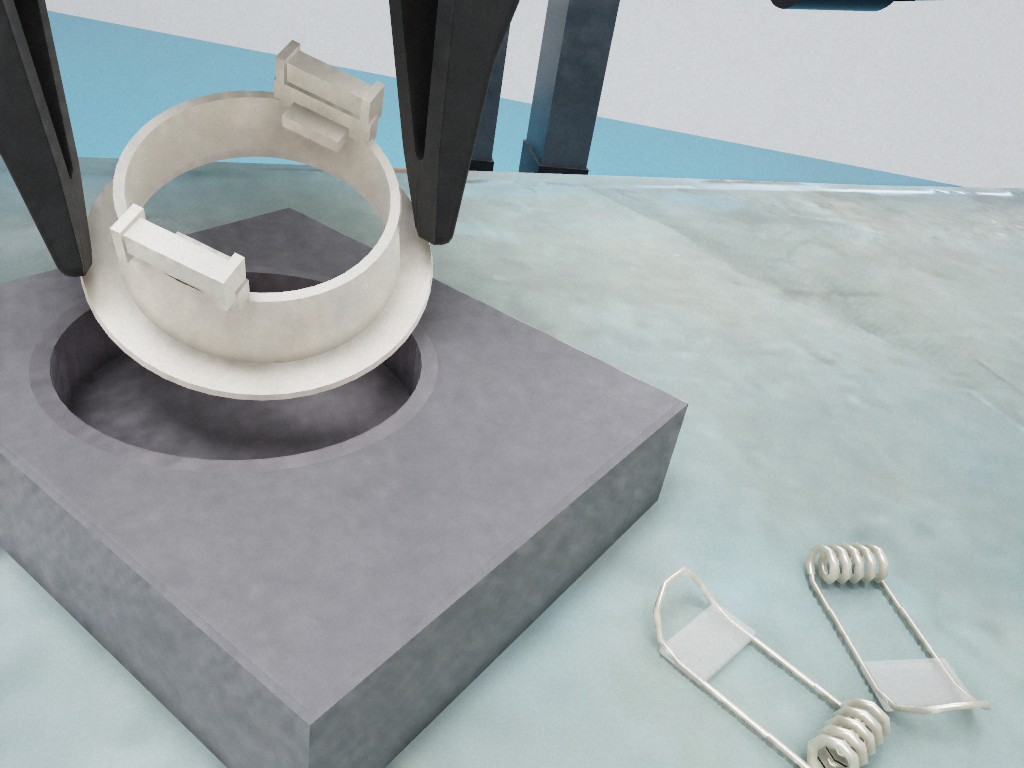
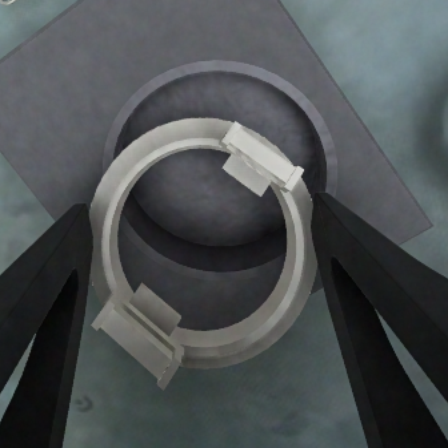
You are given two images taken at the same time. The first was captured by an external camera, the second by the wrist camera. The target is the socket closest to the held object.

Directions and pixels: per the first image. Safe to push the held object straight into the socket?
Not yet. Swing the held object's tail end 27° away from the viewer, pivoting on its leading end. Move the held object 3.5 mm to the left and 9.8 mm toward the viewer. Then push it straight in.
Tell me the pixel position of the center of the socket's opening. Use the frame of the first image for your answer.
(247, 350)
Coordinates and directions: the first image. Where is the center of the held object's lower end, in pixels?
(265, 255)
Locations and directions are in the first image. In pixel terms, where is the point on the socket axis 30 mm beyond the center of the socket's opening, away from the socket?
(243, 194)
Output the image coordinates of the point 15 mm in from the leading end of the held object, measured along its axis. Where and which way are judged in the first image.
(263, 200)
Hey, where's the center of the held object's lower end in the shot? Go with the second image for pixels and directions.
(201, 232)
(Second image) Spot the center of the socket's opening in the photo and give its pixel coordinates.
(217, 175)
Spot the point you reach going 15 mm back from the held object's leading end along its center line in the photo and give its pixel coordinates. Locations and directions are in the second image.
(202, 237)
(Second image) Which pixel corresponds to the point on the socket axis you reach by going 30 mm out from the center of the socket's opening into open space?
(216, 232)
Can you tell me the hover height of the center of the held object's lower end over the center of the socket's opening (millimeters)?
14.6 mm
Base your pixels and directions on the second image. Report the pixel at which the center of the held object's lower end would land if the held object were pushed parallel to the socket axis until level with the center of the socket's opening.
(204, 205)
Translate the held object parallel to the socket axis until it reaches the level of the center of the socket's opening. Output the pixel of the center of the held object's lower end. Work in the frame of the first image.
(266, 323)
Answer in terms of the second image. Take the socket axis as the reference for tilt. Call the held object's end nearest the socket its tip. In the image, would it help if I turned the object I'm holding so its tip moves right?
Yes
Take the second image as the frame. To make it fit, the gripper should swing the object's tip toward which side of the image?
Right
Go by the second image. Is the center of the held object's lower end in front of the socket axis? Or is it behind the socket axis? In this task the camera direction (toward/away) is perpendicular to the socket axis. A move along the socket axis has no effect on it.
behind
